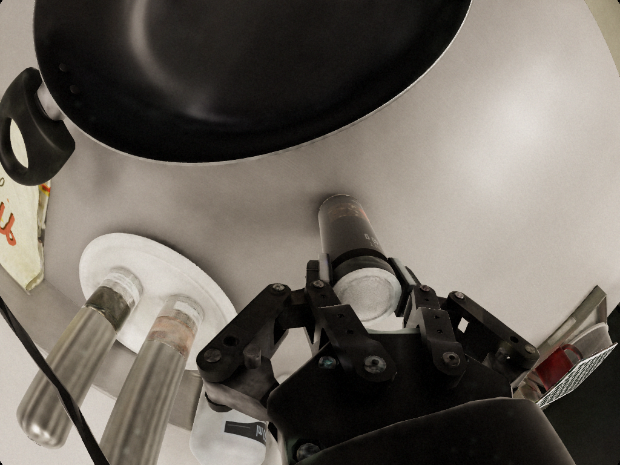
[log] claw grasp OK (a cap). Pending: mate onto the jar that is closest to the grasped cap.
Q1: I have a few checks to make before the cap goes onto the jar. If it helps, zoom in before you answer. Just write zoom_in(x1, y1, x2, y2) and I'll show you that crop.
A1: zoom_in(290, 220, 400, 330)
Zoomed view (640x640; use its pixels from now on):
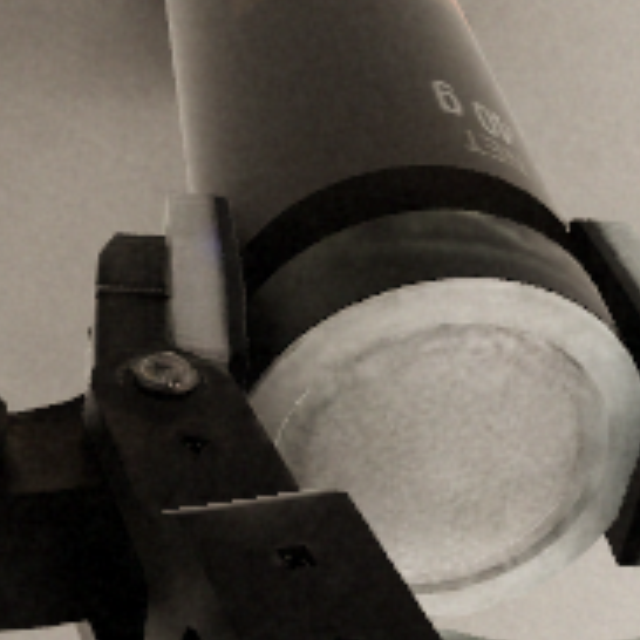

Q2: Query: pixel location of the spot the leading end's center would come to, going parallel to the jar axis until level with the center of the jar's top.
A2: [400, 329]

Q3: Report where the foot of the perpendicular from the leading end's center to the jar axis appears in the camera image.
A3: [417, 387]

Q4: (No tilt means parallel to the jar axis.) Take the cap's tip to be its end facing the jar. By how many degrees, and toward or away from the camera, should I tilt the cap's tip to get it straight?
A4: 4 degrees, toward the camera.

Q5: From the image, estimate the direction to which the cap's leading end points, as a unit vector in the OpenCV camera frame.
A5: [-0.01, -0.41, 0.91]

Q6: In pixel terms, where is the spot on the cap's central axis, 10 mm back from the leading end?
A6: [435, 449]

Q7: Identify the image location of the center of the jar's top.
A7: [401, 330]

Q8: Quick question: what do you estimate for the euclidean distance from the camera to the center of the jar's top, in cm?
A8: 16.1 cm

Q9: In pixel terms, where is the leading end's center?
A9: [416, 387]

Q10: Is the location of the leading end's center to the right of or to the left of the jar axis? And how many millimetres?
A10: 0 mm

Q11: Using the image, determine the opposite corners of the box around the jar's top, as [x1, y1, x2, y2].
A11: [209, 166, 586, 472]

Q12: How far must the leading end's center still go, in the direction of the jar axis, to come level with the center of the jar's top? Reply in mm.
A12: 9 mm
